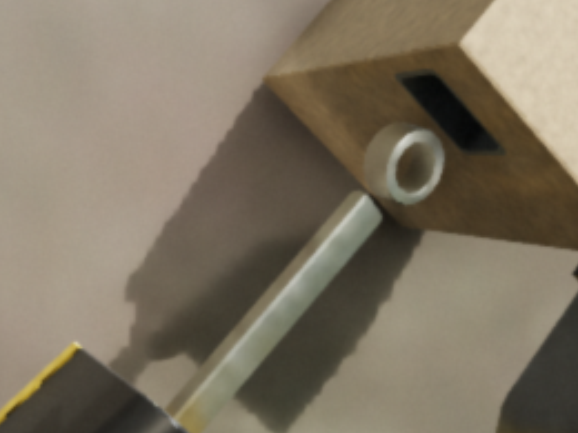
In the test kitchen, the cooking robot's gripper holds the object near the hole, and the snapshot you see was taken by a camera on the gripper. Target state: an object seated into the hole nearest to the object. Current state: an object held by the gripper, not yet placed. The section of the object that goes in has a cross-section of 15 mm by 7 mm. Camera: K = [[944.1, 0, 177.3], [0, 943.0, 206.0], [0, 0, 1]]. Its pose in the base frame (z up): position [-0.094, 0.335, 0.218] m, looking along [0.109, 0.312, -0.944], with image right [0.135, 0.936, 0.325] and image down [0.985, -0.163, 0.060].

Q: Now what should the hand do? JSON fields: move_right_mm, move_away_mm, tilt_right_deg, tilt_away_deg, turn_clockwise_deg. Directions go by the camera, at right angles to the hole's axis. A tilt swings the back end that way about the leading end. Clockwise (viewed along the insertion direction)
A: {"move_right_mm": 0.6, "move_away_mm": -0.4, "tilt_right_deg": 1, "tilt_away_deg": -1, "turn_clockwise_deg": -18}
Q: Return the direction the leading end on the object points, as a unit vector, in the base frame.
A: [-0.62, 0.79, 0.02]
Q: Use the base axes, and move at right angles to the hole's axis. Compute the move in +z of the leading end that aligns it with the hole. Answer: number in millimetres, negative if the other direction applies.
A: 0.6
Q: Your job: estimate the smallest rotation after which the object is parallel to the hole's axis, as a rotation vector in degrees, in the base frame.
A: [-1, -1, 1]
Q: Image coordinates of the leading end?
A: [428, 134]
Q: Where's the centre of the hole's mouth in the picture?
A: [449, 113]
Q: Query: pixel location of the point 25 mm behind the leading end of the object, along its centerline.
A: [345, 231]
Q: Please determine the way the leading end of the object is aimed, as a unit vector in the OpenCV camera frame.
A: [0.66, -0.73, 0.16]
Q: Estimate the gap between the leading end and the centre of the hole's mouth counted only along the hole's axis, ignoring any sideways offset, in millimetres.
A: 5.9 mm
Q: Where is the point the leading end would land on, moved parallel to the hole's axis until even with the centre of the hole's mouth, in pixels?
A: [446, 112]
